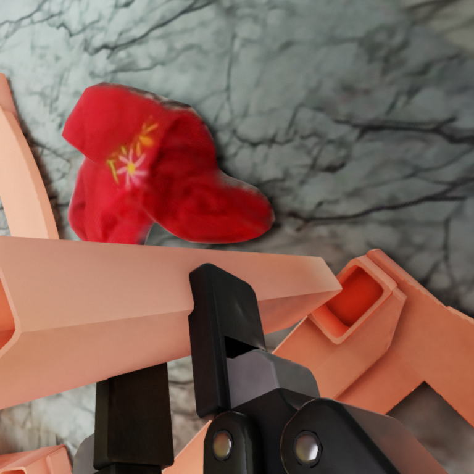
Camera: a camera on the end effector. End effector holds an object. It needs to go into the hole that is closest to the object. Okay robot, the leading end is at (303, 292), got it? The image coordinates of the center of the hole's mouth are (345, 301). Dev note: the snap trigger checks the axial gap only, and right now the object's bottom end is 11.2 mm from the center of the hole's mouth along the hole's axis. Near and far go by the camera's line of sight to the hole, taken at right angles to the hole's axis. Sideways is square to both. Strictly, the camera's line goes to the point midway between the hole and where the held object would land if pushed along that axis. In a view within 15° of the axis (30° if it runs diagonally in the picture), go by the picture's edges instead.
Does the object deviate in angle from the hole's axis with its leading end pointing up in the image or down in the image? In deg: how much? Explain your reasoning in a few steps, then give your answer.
Leading end at (303, 292)
50 mm back along its center line: (253, 299)
If it were straight, that would be at (257, 312)
The difference has a component of 13.5 px up in the image
At about 2.58 px/mm, that's 13.5 / 2.58 = 5.2 mm
Its tail end leans asin(5.2 / 50) = 6° that way, so its leading end points down in the image
Answer: down, 6°
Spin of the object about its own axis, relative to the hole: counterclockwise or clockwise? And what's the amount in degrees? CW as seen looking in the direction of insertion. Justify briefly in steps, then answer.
Across its leading end, its midline runs from (292, 276) to (314, 310)
Matched to the hole, that would run from (290, 278) to (317, 307)
So it's rolled about 11° clockwise
Answer: clockwise, 11°
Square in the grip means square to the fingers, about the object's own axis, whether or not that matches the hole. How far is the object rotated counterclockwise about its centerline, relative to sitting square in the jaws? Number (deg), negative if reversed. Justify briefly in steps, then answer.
Across its leading end, its midline runs from (292, 276) to (314, 310)
Square in the fingers, that would run from (294, 275) to (312, 311)
So it's rolled about 6° counterclockwise
Answer: 6
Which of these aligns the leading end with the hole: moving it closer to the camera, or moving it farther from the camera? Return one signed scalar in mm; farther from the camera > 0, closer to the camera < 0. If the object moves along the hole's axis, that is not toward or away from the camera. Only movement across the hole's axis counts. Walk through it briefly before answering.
Leading end at (303, 292), hole at (345, 301)
Gap along the axis ≈ 11.2 mm
Pushed straight in, it lands at (311, 289)
Its miss has a component of 24.4 px farther from the camera
Scale that way ≈ 1.87 px/mm
Offset = 24.4 / 1.87 = 13.0 mm
Answer: -13.0
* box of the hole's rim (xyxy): [311, 265, 383, 337]
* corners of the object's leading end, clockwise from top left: (266, 296), (320, 255), (344, 289), (287, 329)
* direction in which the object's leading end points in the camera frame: [0.53, 0.06, 0.85]
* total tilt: 6°
